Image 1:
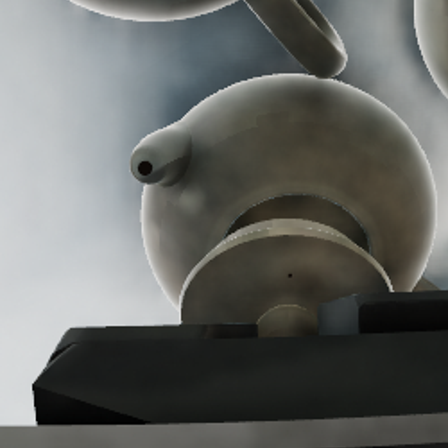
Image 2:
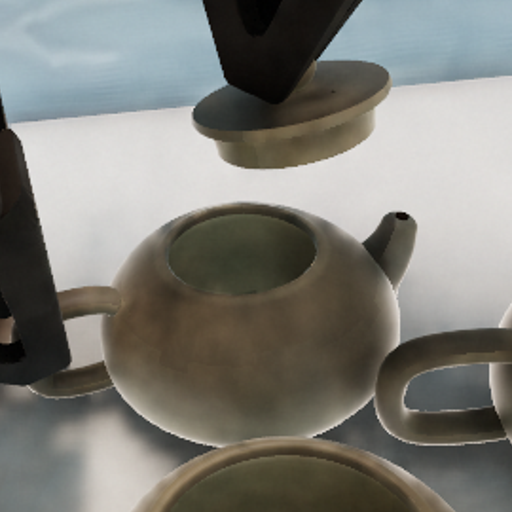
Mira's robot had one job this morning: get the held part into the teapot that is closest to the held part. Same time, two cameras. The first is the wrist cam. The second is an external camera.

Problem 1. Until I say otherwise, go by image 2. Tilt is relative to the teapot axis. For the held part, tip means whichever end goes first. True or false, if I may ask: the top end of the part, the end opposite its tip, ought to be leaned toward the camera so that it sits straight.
True
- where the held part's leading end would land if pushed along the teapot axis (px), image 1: (279, 210)
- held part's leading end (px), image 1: (285, 283)
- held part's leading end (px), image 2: (295, 137)
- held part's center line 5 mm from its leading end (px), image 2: (292, 116)
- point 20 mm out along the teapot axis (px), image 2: (234, 180)
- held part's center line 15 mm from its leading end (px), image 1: (287, 333)
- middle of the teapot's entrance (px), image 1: (295, 265)
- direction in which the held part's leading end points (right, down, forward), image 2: [0.23, 0.85, 0.46]
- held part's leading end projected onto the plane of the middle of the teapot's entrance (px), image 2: (299, 258)
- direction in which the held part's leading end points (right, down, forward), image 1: [-0.09, -0.63, 0.77]

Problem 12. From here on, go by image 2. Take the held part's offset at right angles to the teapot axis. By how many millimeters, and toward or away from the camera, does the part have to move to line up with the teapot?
6 mm away from the camera.

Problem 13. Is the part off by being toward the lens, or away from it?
Toward the lens, 6 mm.

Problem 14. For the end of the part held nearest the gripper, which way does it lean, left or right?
left

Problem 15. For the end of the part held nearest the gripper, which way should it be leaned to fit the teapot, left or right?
right
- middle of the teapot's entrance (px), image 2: (239, 247)

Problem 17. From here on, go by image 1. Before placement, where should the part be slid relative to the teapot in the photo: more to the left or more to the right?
It should be slid more to the right.

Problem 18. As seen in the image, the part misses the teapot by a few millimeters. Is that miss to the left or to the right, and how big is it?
To the left, 3 mm
